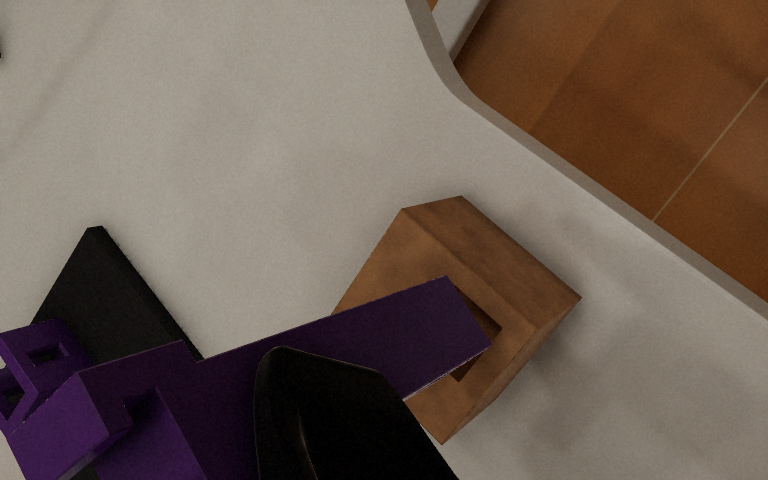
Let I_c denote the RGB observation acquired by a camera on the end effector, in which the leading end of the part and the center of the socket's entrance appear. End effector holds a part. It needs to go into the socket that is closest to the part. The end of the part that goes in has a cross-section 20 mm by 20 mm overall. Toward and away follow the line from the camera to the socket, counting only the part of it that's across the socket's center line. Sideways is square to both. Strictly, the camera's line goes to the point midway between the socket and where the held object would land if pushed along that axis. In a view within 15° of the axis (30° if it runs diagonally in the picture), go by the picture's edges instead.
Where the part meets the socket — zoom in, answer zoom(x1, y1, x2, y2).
zoom(390, 180, 650, 440)
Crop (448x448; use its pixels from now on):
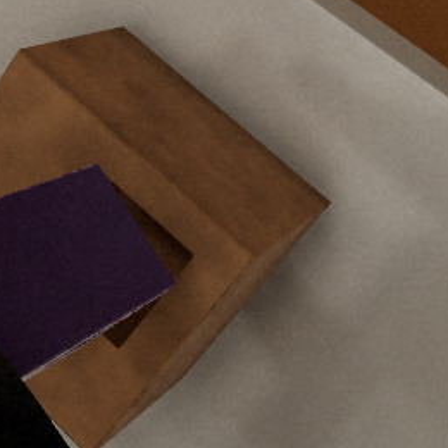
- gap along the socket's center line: 16.8 mm
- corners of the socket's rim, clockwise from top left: (92, 163), (194, 255), (118, 349), (23, 259)
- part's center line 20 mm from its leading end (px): (22, 288)
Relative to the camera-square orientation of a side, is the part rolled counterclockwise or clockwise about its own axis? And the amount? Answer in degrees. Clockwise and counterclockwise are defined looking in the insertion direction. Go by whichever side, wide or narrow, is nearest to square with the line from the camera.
counterclockwise, 8 deg
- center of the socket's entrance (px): (105, 257)
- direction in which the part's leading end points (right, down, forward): [0.51, -0.11, 0.85]
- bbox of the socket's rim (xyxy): [23, 163, 194, 349]
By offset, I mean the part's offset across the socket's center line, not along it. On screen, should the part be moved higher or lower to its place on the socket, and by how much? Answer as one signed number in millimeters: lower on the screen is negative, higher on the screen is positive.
-1.3 mm
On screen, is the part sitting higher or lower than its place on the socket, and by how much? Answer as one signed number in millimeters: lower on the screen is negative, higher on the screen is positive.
+1.3 mm
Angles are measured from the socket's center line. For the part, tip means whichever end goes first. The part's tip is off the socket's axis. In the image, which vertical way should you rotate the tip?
Up
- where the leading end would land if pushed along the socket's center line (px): (138, 229)
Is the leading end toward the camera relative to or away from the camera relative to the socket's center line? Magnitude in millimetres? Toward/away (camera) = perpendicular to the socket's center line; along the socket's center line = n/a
toward, 7.3 mm
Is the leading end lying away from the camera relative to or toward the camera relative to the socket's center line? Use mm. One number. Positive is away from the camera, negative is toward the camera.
-7.3
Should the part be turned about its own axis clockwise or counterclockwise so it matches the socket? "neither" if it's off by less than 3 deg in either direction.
counterclockwise
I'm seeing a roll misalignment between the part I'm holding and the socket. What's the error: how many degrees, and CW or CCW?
16° CW
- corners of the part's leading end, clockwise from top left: (8, 232), (102, 163), (178, 280), (78, 345)
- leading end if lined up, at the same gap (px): (56, 285)
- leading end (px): (90, 255)
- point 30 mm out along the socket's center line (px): (12, 310)
